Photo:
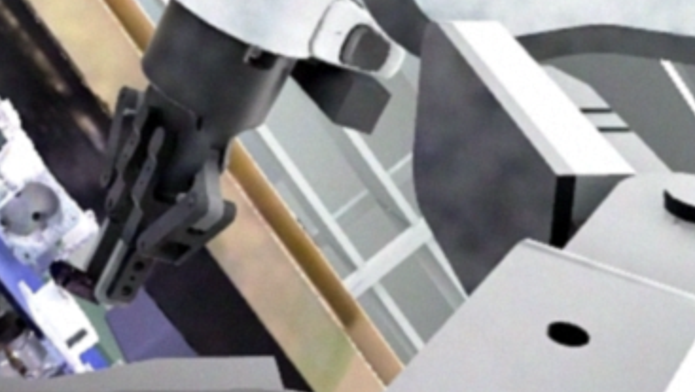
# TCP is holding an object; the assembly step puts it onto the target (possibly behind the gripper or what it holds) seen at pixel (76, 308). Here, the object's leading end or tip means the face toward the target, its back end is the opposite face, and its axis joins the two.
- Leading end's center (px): (73, 286)
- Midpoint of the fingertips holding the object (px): (109, 278)
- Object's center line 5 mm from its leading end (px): (78, 279)
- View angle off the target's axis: 85°
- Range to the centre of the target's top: 81.1 cm
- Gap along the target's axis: 6.3 mm
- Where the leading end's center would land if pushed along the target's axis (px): (64, 293)

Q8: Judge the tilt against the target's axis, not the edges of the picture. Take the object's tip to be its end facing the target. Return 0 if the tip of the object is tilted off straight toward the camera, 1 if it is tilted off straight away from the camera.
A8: 1

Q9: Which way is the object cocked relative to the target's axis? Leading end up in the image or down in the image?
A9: Down

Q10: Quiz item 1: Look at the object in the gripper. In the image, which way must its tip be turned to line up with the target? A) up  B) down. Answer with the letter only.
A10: A
